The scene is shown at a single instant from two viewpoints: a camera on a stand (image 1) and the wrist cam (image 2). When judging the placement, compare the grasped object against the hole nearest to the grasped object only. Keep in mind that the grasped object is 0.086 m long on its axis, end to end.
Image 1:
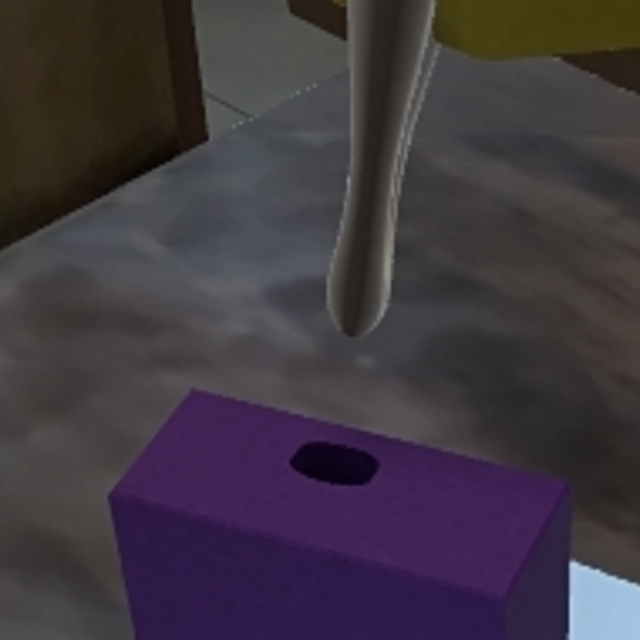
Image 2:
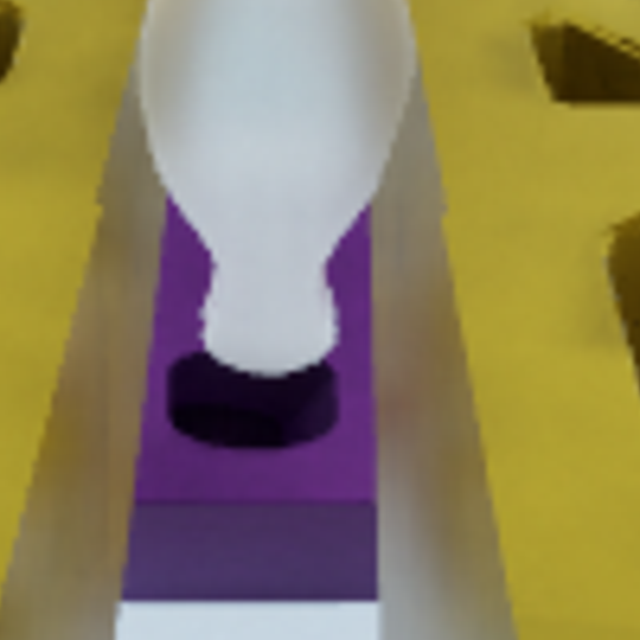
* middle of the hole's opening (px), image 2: (252, 397)
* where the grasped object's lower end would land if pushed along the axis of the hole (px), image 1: (362, 459)
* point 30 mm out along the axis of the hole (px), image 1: (314, 226)
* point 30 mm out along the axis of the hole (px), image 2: (374, 247)
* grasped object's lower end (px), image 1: (352, 329)
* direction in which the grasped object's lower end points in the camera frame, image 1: [-0.14, 0.65, 0.75]
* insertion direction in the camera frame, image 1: [0.04, 0.70, 0.71]
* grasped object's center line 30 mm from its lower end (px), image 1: (390, 76)

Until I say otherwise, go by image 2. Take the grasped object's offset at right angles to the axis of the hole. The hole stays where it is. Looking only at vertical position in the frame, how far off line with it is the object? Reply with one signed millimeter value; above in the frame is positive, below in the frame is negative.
-2 mm

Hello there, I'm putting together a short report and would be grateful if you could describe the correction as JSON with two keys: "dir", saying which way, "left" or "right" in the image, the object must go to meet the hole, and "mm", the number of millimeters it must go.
{"dir": "right", "mm": 2}

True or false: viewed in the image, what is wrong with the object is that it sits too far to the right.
False
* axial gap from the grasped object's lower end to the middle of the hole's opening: 17 mm
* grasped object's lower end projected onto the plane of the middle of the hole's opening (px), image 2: (209, 425)

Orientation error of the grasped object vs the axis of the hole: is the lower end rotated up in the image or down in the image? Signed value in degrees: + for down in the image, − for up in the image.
-1
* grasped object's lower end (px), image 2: (269, 351)
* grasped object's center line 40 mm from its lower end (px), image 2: (271, 89)

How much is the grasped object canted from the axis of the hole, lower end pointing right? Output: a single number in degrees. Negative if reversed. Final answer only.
11

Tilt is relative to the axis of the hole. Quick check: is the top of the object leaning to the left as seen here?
Yes.
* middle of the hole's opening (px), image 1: (334, 463)
